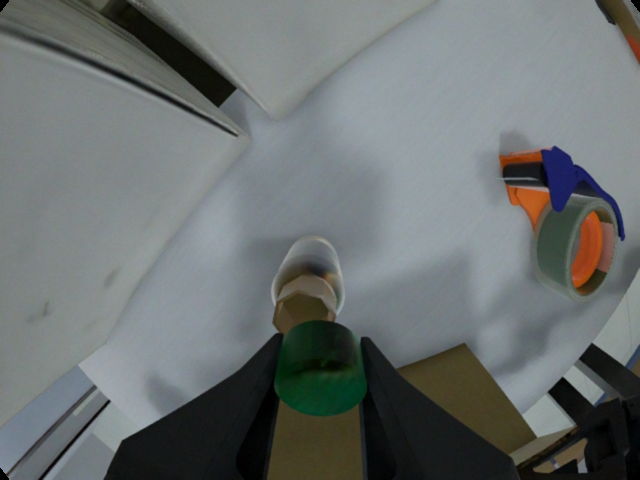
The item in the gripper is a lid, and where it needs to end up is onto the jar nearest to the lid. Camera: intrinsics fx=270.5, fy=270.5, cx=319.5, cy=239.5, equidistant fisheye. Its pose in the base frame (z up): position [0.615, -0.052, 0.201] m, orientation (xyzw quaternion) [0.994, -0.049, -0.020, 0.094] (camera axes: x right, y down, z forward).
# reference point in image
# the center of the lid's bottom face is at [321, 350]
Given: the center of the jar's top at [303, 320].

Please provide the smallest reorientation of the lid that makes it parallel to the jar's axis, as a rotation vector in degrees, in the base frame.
[-8, 1, 0]
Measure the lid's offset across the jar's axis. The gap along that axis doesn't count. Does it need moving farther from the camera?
No.
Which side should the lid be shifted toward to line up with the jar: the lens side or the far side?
the lens side
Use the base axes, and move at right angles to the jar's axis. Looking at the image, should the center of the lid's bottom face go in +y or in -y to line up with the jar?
+y
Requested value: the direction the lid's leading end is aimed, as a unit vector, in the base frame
[0.01, 0.13, -0.99]
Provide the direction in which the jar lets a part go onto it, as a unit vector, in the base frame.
[0.00, 0.00, -1.00]
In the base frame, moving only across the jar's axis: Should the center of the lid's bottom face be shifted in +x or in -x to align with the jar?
-x
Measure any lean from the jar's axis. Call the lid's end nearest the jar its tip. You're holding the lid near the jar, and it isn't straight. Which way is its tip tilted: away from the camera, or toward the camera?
toward
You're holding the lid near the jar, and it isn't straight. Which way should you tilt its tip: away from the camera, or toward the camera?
away
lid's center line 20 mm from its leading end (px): [319, 388]
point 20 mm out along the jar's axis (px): [298, 346]
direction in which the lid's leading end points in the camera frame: [0.03, -0.32, 0.95]
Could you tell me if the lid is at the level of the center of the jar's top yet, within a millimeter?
no
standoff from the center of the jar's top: 6.6 mm
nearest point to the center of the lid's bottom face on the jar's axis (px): [302, 328]
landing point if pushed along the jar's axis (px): [321, 342]
